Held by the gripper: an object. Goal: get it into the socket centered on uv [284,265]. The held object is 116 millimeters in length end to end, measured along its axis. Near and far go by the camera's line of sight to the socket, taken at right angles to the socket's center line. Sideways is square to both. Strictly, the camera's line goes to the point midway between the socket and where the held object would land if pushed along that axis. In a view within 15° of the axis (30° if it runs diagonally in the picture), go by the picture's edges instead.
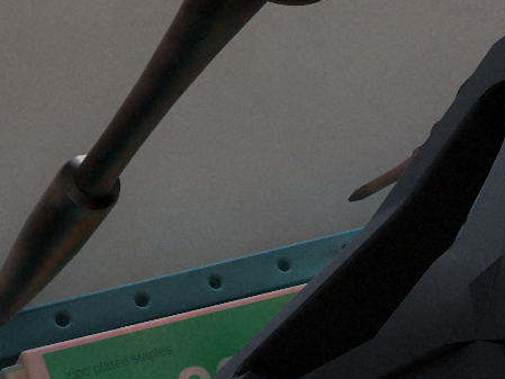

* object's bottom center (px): (349, 200)
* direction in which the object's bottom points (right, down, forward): [-0.56, 0.32, 0.76]
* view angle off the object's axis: 38°
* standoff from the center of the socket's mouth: 37.6 mm
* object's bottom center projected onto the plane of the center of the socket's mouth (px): (268, 296)
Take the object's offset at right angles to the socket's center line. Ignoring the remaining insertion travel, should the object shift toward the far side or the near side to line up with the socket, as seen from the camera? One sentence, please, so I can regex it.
It should shift toward the far side.
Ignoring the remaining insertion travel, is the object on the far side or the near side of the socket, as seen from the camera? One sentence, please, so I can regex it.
It is on the near side.
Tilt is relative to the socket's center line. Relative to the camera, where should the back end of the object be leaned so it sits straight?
Away from the camera
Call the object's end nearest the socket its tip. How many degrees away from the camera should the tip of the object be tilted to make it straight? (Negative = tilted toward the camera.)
-4°
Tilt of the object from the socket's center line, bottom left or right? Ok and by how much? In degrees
left, 13°
